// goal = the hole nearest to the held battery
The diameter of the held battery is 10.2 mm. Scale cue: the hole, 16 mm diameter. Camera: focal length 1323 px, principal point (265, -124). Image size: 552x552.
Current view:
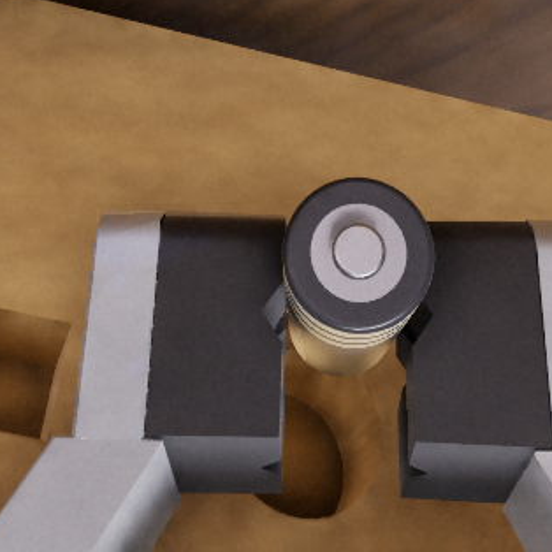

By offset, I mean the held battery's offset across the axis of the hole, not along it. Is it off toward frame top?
Yes
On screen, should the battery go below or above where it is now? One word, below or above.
below
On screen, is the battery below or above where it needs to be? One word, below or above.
above
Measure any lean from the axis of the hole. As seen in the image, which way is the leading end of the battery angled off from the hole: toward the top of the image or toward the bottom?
top
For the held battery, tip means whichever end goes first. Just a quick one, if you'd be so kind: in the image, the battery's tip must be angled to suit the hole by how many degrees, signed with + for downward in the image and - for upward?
+14.6°
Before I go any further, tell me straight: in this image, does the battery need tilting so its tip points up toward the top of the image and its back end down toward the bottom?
No
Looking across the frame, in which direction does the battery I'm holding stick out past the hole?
To the right.
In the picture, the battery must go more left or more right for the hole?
More left
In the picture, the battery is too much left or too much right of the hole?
Too much right
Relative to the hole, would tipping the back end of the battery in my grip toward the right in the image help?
Yes
